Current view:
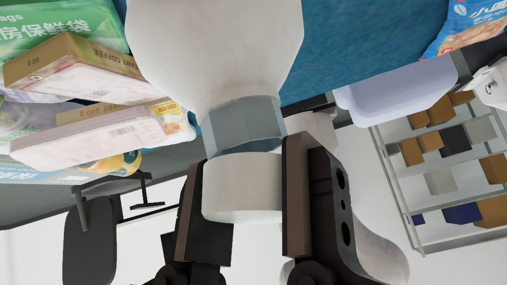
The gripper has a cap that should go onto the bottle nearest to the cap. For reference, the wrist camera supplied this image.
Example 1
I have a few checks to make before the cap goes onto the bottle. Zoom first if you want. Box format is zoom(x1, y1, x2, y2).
zoom(190, 90, 360, 260)
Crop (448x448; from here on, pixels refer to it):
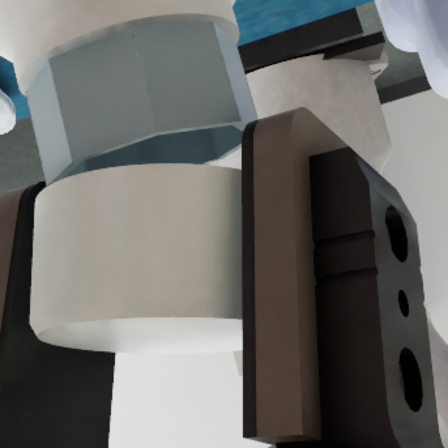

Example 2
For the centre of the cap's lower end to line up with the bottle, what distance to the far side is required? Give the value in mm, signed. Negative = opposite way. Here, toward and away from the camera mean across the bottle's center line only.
-0.8

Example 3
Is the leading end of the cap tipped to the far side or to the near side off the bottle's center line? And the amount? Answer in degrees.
Far side, 9°

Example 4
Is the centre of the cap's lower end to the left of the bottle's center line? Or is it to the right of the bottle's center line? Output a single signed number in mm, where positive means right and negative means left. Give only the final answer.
0.0

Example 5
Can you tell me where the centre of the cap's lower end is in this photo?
(168,207)

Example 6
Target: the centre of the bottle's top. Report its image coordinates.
(155,160)

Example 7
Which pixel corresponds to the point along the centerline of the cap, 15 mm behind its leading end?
(168,318)

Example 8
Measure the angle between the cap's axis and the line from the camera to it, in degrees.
74°

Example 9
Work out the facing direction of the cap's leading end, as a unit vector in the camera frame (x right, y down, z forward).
[-0.01, -0.93, 0.36]

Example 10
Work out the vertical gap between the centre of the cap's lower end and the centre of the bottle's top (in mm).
6.7 mm

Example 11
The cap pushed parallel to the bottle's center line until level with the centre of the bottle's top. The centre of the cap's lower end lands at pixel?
(156,161)
